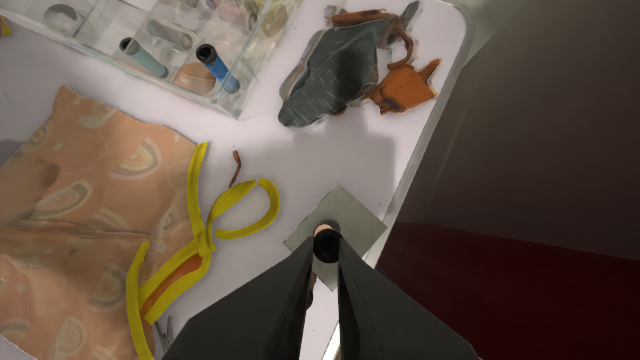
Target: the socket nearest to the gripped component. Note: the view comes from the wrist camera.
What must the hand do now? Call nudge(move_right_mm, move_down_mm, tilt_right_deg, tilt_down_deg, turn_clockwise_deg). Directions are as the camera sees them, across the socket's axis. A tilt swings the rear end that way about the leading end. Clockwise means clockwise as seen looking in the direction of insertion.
nudge(3.5, -0.8, -2, 1, 0)
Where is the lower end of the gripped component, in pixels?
(324, 234)
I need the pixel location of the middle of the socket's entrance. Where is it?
(328, 232)
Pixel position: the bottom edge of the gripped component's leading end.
(324, 245)
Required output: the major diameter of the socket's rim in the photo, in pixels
28 px
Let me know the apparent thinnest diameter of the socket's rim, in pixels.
27 px
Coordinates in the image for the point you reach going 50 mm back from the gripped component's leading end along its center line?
(325, 242)
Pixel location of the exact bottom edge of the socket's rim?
(328, 246)
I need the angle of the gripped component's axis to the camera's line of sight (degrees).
5°
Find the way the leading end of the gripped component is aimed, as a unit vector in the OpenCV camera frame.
[0.00, 0.18, 0.98]
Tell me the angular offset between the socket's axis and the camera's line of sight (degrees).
6°
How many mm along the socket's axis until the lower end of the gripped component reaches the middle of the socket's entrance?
Unclear from nearly end-on: about 0 to 8 mm. A side view would settle it.
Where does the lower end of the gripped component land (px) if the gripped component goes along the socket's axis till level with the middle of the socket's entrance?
(324, 233)
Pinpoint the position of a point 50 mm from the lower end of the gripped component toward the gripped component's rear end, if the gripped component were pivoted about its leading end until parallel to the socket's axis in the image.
(323, 244)
